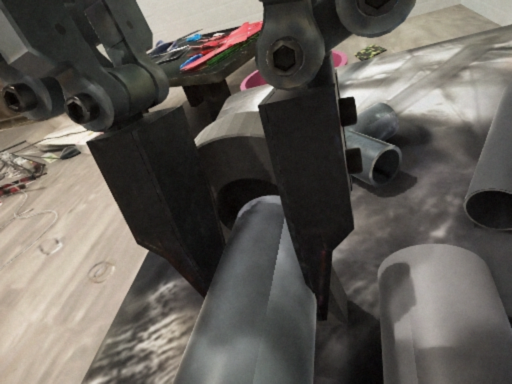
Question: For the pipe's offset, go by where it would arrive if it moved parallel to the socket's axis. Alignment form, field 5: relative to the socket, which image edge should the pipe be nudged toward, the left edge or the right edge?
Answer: Left edge
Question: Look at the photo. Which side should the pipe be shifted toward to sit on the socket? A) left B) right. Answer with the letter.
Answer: A
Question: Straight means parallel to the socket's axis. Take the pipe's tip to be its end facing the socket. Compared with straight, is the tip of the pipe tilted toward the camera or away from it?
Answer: The tip is tilted 5° away from the camera.
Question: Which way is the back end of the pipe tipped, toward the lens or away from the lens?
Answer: Toward the lens
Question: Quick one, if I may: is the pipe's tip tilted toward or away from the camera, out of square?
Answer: Away
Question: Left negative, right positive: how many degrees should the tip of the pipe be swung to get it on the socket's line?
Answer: -2°
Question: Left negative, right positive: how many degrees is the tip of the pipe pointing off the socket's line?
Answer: 2°
